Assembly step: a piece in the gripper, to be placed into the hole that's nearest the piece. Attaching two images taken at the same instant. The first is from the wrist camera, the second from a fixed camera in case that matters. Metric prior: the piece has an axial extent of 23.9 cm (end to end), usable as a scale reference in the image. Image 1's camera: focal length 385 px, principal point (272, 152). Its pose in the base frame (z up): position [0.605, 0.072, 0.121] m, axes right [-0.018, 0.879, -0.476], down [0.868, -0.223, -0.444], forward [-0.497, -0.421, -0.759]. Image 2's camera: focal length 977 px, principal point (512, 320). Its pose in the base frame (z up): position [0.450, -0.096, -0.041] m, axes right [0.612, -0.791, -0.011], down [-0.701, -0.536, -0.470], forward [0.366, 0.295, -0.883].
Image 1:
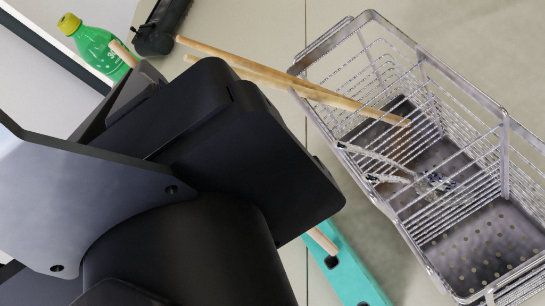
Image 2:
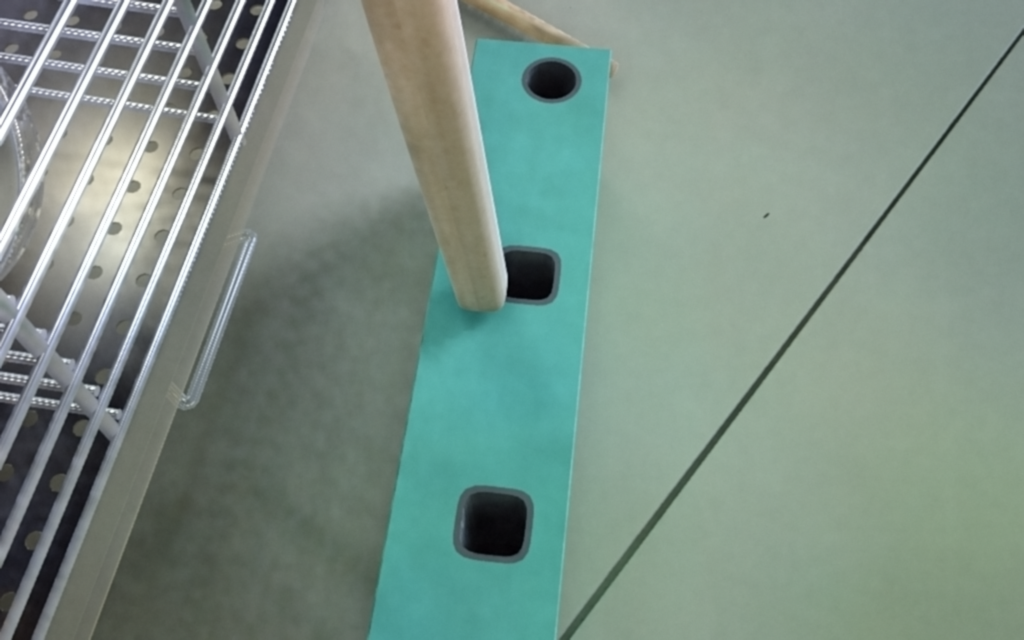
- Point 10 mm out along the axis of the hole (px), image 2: (526, 245)
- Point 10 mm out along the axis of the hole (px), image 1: (327, 258)
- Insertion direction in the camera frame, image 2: [0.01, 0.47, 0.88]
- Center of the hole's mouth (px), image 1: (331, 261)
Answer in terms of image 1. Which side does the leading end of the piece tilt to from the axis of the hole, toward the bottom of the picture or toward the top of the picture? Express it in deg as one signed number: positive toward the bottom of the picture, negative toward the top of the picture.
9
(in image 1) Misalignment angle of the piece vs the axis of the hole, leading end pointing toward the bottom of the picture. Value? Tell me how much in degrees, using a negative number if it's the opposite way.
9
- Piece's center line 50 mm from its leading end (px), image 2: (449, 153)
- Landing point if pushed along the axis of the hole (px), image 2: (482, 295)
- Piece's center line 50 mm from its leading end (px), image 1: (306, 225)
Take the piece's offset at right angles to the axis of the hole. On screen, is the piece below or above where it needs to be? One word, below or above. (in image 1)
above
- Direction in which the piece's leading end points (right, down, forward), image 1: [0.52, 0.56, 0.64]
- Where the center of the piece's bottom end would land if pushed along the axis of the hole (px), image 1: (335, 251)
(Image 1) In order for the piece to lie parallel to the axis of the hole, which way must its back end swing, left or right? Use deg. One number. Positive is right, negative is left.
4
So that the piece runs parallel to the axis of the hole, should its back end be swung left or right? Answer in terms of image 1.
Right
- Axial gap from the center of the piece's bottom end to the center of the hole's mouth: 2.0 mm
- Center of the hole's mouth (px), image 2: (526, 274)
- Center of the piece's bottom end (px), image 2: (482, 289)
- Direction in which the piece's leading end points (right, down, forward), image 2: [0.05, 0.32, 0.95]
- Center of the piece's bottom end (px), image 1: (334, 250)
